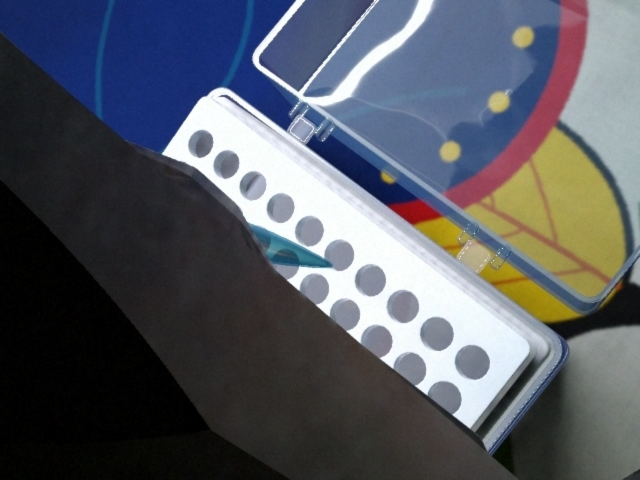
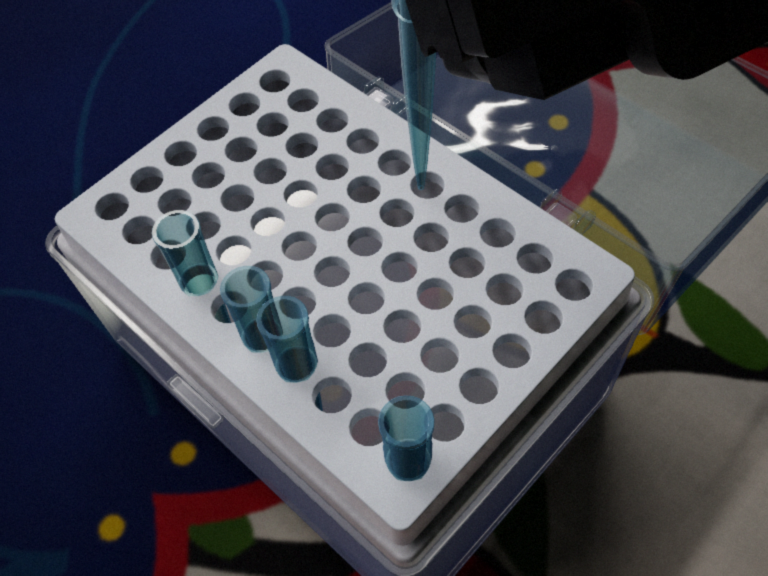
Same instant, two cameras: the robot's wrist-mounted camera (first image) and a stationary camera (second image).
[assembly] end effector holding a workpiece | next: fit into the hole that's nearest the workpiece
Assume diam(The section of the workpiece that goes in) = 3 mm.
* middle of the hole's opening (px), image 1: (339, 255)
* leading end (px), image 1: (330, 265)
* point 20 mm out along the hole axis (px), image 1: (308, 244)
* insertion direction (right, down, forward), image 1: [0.37, 0.14, 0.92]
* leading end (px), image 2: (421, 187)
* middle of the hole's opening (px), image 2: (427, 184)
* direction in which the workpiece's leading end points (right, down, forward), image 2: [0.05, 0.52, 0.85]
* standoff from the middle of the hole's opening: 2 mm
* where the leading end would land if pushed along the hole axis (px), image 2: (421, 194)
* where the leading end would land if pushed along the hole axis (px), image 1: (333, 266)
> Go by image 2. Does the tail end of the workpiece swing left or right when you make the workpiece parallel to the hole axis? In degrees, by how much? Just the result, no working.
0 degrees
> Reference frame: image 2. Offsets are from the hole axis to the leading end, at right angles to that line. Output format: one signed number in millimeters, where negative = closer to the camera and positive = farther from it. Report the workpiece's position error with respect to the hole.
-3
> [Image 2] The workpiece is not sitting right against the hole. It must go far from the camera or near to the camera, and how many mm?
Far from the camera, by 3 mm.
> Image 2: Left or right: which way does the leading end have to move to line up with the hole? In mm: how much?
right, 2 mm
